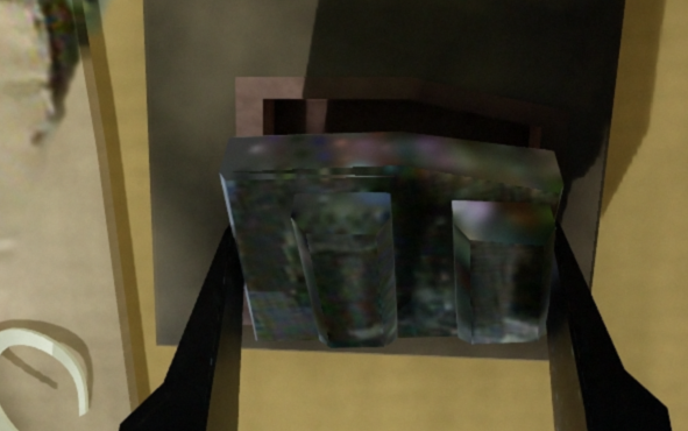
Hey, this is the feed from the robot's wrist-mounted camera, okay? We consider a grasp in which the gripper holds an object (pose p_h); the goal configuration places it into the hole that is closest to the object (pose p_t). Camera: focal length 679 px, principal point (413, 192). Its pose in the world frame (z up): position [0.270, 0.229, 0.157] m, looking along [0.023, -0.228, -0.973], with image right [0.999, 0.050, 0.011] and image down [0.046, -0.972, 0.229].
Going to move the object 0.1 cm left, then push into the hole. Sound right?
Not yet. That move goes the wrong way. Tilt the object's rear end 28° up in the image, pivoting on its leading end. Twist it 2° clockwise, as seen from its rear end. Shift the object 0.1 cm right. Then slide it straight in.
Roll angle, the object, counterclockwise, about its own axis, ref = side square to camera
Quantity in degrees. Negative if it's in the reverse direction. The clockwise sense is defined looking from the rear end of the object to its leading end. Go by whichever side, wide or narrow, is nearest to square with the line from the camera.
-1
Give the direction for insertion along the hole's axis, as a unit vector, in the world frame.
[0.00, 0.00, -1.00]
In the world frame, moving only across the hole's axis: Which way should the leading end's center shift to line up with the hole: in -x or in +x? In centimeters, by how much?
+x, 0.1 cm
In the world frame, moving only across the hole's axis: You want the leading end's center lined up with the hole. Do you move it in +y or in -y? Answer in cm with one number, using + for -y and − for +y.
0.0
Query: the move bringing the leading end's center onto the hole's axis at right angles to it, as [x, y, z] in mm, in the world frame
[0.7, 0.0, 0.0]
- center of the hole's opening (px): (398, 208)
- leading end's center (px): (394, 222)
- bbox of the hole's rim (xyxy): [262, 98, 541, 310]
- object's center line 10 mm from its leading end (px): (394, 262)
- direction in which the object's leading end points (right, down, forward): [-0.03, -0.66, 0.75]
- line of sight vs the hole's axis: 15°
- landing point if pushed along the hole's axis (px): (394, 207)
